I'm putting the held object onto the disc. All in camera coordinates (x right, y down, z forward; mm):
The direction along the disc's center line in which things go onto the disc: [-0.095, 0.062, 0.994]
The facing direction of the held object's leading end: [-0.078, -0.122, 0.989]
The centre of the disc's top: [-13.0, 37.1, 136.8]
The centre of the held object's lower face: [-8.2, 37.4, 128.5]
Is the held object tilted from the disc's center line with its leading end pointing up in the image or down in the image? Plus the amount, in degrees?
10.6 deg up

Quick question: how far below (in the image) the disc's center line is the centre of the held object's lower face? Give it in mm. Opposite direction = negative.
1

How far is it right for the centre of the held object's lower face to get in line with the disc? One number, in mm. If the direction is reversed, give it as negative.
-4

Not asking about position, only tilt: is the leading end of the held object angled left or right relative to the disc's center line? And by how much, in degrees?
0.9 deg right
